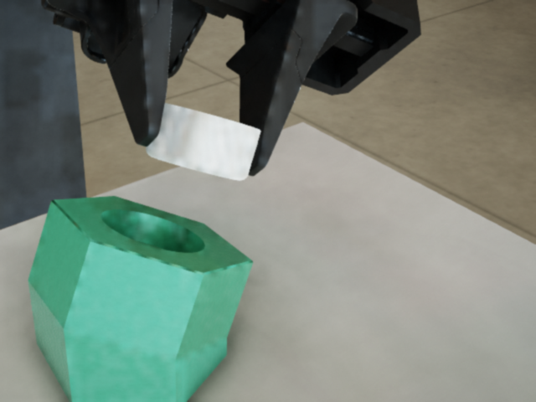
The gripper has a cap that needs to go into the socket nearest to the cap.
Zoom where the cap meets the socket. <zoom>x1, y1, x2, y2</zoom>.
<zoom>50, 60, 330, 340</zoom>
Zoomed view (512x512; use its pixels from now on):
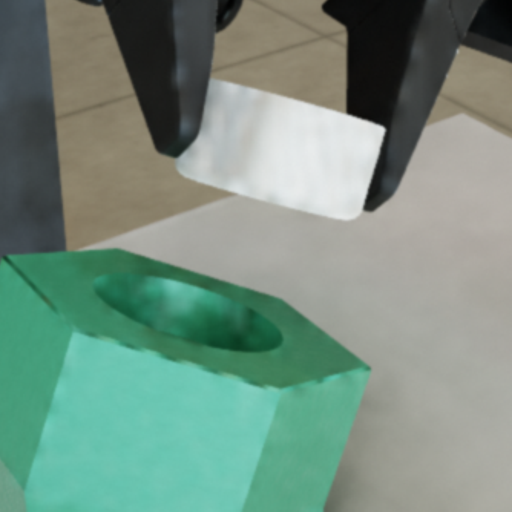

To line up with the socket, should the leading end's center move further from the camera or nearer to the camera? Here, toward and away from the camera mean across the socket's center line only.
Further

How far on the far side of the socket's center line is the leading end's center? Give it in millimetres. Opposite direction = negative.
-3.4

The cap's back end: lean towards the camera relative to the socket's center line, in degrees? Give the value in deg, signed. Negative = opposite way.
-8

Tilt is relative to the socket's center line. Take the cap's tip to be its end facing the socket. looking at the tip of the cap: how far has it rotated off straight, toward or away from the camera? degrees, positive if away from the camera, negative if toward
-8°

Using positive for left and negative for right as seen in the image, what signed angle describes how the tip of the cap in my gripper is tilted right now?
-3°

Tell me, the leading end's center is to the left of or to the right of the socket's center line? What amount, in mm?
Right, 7.4 mm

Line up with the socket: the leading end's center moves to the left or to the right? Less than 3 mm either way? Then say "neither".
Left

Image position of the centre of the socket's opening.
[190, 311]

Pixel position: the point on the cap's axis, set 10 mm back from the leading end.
[280, 149]

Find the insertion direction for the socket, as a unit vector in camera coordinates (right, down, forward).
[-0.32, 0.93, 0.19]

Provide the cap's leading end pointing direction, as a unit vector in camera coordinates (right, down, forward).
[-0.26, 0.96, 0.05]

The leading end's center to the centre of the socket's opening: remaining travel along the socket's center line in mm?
27.4 mm

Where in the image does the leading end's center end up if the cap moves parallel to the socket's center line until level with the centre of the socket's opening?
[225, 327]
